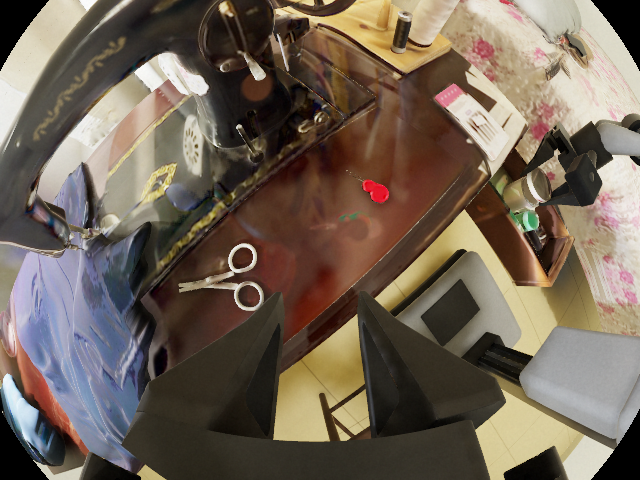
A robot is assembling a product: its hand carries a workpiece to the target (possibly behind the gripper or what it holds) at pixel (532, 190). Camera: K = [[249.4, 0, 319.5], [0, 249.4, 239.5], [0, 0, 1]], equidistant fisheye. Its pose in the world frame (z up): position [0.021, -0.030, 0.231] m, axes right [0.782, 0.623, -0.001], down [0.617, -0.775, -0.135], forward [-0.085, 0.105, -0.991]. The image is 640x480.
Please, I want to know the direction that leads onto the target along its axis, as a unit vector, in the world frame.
[0.00, 0.00, -1.00]
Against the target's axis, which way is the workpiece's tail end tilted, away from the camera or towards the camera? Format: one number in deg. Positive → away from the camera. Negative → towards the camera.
3
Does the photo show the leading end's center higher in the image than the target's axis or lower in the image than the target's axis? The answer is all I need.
higher
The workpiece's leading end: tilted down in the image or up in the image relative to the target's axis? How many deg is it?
down, 1°
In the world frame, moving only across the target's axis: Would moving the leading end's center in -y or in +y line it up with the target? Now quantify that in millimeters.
-y, 1.1 mm
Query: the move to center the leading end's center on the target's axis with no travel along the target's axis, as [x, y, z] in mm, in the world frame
[4.0, -1.1, 0.0]
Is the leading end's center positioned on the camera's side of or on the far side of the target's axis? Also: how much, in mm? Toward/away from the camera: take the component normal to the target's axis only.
Unclear from this view: somewhere between 9.0 mm to the camera's side and 4.0 mm to the far side. A closer look or another angle would help.
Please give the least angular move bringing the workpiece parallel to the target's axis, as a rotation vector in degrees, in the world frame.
[3, 0, 0]
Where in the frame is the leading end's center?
(537, 185)
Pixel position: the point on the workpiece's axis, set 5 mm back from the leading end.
(540, 184)
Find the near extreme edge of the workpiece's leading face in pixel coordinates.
(529, 189)
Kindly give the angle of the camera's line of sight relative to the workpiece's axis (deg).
56°
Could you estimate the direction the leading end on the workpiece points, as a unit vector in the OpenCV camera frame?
[-0.03, 0.17, 0.98]
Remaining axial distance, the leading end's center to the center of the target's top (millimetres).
16.0 mm
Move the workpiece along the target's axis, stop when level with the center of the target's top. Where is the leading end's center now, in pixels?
(531, 188)
